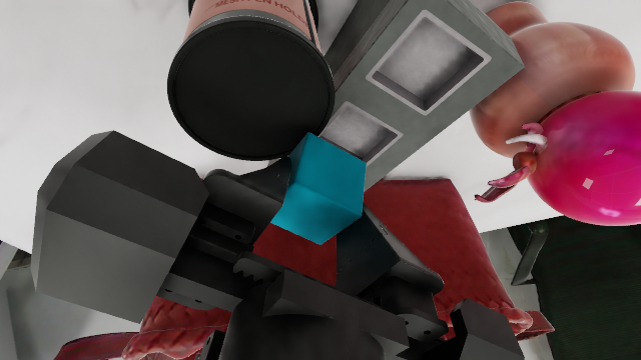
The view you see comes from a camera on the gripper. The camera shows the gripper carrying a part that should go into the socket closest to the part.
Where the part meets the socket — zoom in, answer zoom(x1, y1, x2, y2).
zoom(170, 0, 430, 260)
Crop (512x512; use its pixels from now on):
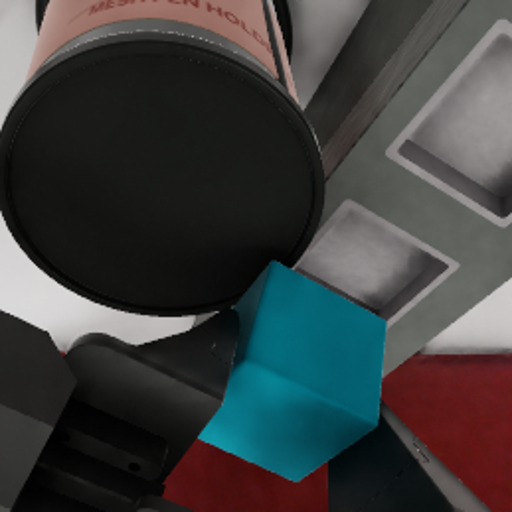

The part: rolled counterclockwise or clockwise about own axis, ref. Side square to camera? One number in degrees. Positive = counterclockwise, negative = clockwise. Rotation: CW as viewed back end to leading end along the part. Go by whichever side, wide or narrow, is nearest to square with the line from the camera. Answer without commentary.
-21.2

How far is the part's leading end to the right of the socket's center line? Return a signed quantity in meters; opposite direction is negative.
-0.0186

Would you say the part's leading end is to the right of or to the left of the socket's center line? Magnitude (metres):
left, 0.0186 m

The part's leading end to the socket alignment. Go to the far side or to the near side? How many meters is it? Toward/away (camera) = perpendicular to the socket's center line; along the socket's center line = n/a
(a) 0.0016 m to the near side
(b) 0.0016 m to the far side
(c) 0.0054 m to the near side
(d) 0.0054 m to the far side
d

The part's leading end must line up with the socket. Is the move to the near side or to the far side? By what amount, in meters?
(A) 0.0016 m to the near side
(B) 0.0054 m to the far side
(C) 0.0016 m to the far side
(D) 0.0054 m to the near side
B

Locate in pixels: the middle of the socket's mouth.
x=363, y=274

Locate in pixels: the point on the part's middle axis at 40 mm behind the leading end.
x=269, y=427

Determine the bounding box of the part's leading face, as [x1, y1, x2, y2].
[211, 252, 388, 387]

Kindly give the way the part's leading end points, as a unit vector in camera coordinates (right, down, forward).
[0.18, -0.73, 0.66]

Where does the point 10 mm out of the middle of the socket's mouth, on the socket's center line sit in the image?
x=360, y=292

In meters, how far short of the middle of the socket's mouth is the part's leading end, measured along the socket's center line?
0.0381 m
